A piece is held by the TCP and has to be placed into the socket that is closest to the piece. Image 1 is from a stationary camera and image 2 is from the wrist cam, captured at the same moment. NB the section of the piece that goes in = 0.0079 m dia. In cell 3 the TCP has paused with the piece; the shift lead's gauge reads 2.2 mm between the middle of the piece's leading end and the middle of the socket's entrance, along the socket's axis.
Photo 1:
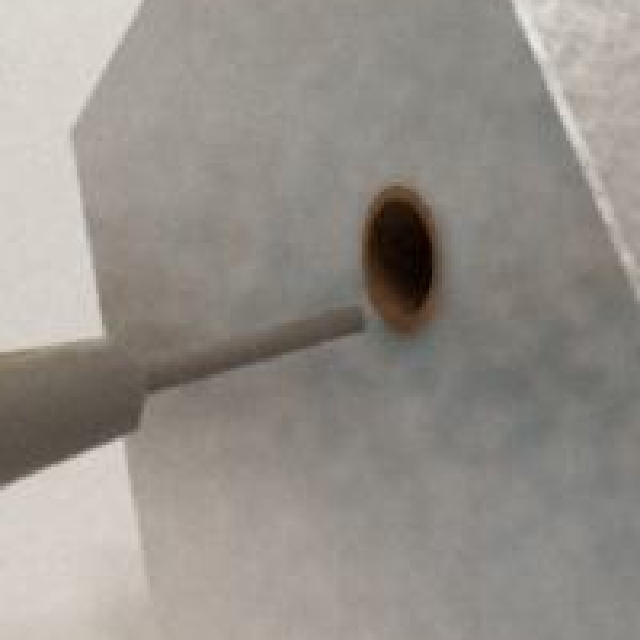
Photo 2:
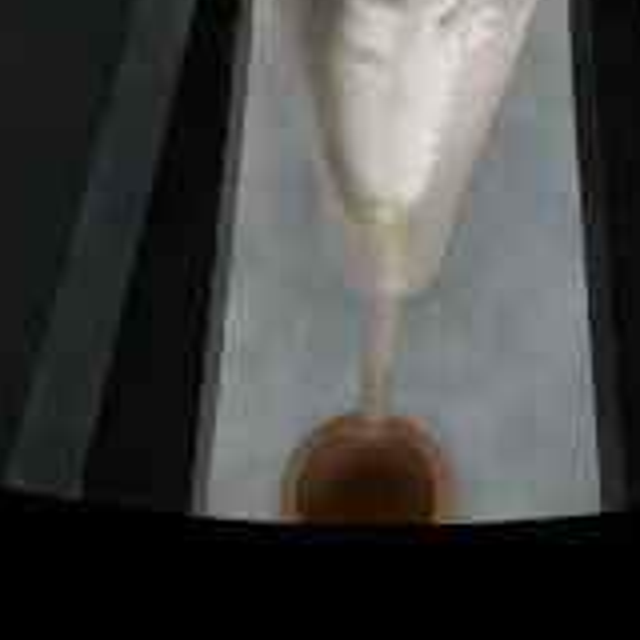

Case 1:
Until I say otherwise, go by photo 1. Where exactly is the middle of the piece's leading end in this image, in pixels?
[358, 318]
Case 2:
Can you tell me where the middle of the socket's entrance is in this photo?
[399, 258]
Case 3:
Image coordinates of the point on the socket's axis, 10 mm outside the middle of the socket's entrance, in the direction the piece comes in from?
[277, 265]
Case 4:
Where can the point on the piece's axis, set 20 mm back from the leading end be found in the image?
[92, 391]
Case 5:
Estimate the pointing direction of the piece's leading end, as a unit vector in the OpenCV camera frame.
[0.88, -0.13, 0.45]
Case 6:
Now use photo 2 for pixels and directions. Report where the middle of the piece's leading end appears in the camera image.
[374, 408]
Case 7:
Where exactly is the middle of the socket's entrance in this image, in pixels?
[365, 496]
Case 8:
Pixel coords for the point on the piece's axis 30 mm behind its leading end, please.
[392, 130]
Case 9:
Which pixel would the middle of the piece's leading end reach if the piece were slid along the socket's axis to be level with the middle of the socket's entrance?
[374, 419]
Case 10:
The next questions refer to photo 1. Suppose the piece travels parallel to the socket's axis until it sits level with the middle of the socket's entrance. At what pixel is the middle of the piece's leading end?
[384, 315]
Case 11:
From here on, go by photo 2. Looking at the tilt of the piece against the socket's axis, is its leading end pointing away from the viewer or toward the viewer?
Toward
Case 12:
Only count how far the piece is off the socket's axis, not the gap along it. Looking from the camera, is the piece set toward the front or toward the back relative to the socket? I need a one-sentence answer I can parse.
It is set toward the back.
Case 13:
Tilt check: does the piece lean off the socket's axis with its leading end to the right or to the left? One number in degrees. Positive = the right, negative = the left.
0
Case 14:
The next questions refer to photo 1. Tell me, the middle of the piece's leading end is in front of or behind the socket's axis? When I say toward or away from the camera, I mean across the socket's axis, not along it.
Behind
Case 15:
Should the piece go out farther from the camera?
No
